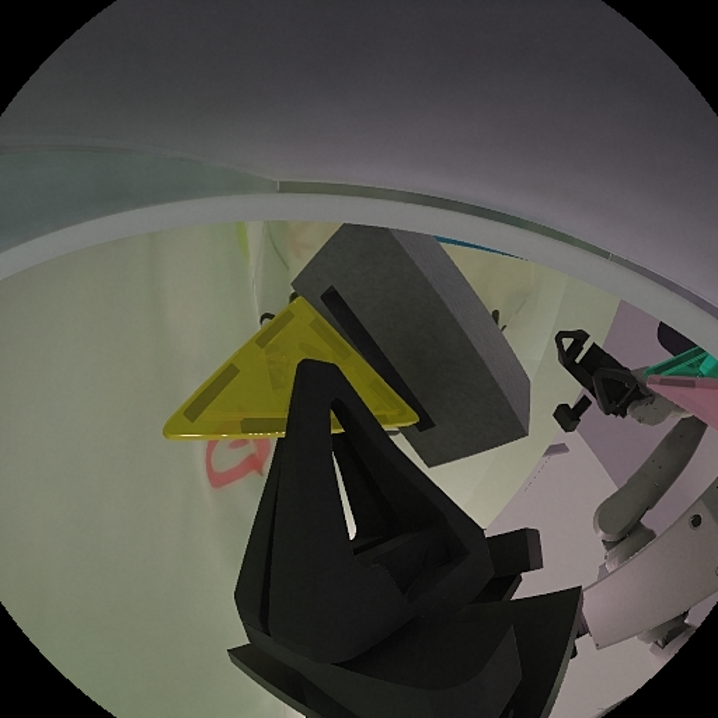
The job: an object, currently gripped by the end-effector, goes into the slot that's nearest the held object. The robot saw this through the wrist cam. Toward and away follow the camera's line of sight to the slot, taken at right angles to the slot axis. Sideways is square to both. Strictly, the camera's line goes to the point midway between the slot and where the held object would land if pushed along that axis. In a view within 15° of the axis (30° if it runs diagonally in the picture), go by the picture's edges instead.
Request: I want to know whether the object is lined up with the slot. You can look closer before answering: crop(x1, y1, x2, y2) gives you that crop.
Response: crop(220, 150, 550, 480)
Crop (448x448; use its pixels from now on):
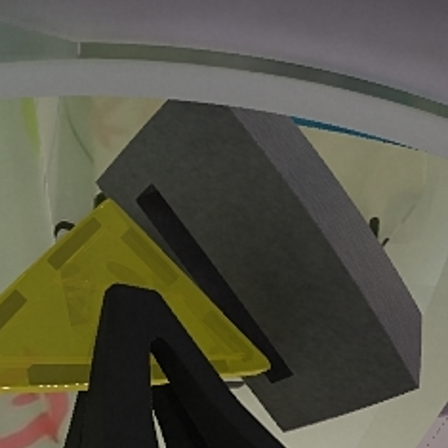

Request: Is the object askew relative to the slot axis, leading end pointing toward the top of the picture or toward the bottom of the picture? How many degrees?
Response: 14 degrees up

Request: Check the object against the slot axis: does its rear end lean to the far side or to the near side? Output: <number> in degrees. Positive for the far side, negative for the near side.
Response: -3

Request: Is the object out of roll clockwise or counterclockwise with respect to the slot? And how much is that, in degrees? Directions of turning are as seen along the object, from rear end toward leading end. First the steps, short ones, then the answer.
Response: Across its leading end, its midline runs from (104,202) to (264,365)
Matched to the slot, that would run from (103,202) to (265,365)
So it's rolled about 1° clockwise
Answer: 1 degree clockwise

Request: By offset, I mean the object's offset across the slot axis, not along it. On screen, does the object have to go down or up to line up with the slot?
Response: Down

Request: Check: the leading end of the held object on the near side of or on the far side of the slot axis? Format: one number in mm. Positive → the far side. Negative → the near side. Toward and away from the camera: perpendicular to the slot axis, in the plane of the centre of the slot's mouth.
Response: 0.2
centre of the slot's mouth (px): (215,287)
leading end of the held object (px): (190,289)
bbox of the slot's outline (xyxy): [134, 182, 293, 383]
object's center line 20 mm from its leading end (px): (168,332)
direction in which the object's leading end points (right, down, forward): [0.28, -0.54, 0.79]
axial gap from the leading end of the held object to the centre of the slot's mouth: 9.3 mm
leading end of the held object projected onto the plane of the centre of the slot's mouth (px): (204,277)
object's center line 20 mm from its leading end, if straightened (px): (152,322)
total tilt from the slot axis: 14 degrees
